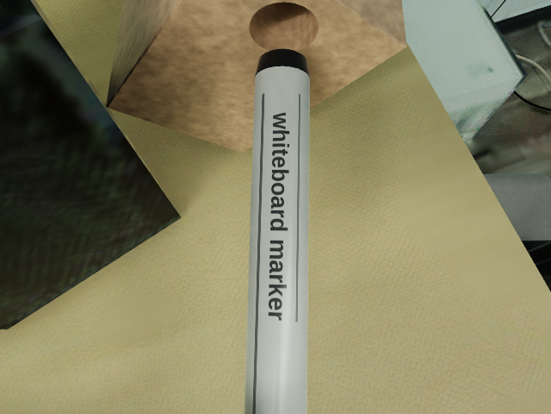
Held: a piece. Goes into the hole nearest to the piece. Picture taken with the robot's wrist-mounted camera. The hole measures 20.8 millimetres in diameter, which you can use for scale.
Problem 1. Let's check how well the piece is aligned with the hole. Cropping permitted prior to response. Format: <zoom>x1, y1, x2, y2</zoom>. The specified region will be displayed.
<zoom>60, 0, 400, 340</zoom>
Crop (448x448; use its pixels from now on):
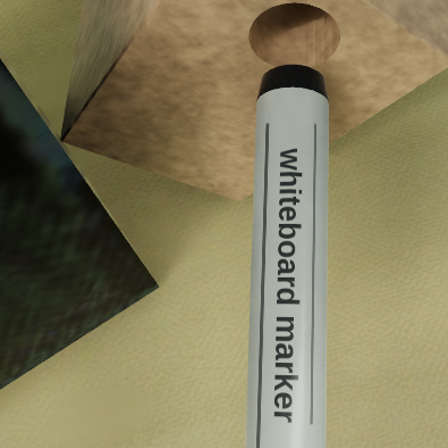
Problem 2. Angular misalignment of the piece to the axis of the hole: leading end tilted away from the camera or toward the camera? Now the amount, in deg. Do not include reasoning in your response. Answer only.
toward, 9°
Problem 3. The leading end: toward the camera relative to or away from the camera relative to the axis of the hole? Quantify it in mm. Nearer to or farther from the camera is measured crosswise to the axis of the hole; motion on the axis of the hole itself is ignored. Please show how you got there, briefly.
Leading end at (293, 78), hole at (294, 38)
Gap along the axis ≈ 9.4 mm
Pushed straight in, it lands at (293, 44)
Its miss has a component of 5.7 px away from the camera
Scale that way ≈ 3.14 px/mm
Offset = 5.7 / 3.14 = 1.8 mm
Answer: away, 1.8 mm
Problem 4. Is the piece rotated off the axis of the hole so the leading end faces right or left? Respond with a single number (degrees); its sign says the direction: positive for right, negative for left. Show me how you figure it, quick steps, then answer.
Leading end at (293, 78)
50 mm back along its center line: (288, 298)
If it were straight, that would be at (291, 290)
The difference has a component of 3.1 px left
At about 4.92 px/mm, that's 3.1 / 4.92 = 0.6 mm
Its rear end leans asin(0.6 / 50) = 1° that way, so its leading end points right
Answer: 1
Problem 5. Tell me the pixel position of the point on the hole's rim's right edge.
(340, 38)
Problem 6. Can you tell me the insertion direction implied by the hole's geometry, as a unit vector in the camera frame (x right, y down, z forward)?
[0.01, -0.94, 0.33]
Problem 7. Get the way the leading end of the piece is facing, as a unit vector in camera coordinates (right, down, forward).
[0.02, -0.98, 0.18]
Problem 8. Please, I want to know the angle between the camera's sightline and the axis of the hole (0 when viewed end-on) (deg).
48°
